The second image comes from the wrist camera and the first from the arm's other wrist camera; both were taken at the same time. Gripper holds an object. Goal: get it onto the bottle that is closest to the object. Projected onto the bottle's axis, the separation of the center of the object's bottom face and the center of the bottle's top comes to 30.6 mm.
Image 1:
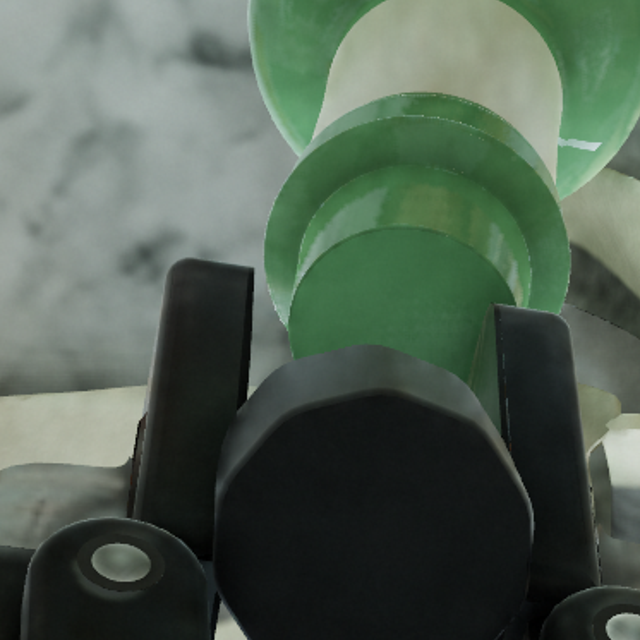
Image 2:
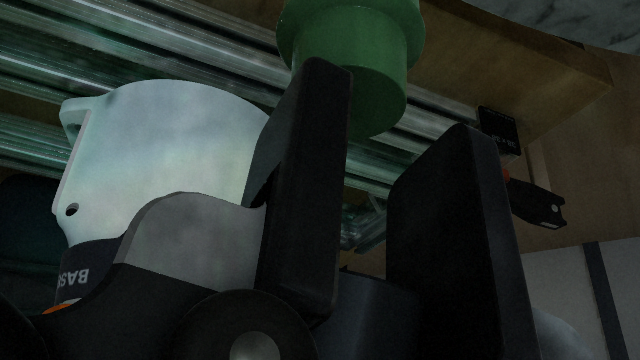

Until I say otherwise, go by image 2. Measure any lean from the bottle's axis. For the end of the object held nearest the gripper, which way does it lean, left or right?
left

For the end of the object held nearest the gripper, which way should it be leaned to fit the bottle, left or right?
right

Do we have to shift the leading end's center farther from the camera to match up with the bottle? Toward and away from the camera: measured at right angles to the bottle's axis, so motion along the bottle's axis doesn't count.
No

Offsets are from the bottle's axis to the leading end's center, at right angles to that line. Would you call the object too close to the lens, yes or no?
No

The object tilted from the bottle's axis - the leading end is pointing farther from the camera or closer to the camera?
Closer

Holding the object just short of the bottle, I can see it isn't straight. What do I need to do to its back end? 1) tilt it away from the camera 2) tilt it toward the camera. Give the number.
2
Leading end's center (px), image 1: (362, 490)
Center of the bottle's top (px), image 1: (404, 334)
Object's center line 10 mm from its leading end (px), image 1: (368, 531)
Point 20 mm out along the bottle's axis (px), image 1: (385, 442)
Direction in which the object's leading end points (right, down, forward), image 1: [-0.08, -0.19, 0.98]
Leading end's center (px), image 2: (345, 282)
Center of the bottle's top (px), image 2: (347, 107)
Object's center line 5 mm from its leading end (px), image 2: (337, 318)
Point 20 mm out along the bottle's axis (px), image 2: (344, 211)
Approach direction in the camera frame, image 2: [0.05, -0.86, 0.51]
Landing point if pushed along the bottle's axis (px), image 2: (349, 113)
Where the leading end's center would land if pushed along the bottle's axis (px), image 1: (393, 318)
